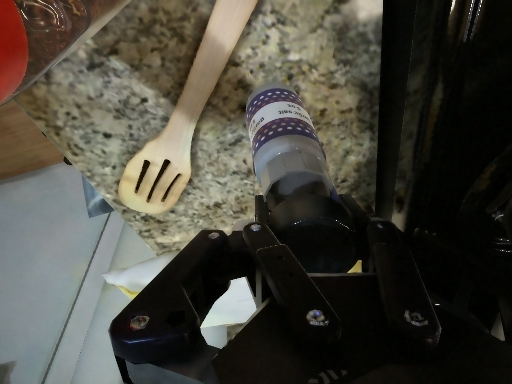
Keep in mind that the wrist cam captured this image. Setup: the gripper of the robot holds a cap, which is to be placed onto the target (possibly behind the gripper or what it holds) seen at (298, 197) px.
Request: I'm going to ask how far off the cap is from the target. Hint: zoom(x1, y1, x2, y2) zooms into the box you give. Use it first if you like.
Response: zoom(200, 150, 370, 320)
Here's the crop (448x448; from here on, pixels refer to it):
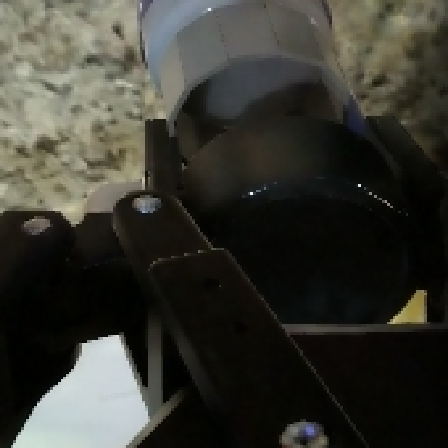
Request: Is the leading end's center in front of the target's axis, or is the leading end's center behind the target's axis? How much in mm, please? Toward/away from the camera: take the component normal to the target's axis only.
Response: 10 mm behind
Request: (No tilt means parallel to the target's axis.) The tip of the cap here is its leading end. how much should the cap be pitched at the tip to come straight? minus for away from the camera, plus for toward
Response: +11°
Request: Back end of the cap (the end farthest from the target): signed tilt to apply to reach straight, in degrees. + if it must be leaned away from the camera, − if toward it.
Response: 11°
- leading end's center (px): (281, 202)
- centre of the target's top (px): (258, 123)
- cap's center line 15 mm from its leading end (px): (295, 253)
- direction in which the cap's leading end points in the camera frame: [-0.02, -0.53, 0.85]
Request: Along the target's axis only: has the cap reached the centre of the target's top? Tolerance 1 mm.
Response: no
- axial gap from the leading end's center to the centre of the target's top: 14 mm
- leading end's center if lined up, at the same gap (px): (272, 172)
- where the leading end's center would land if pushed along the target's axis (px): (267, 154)
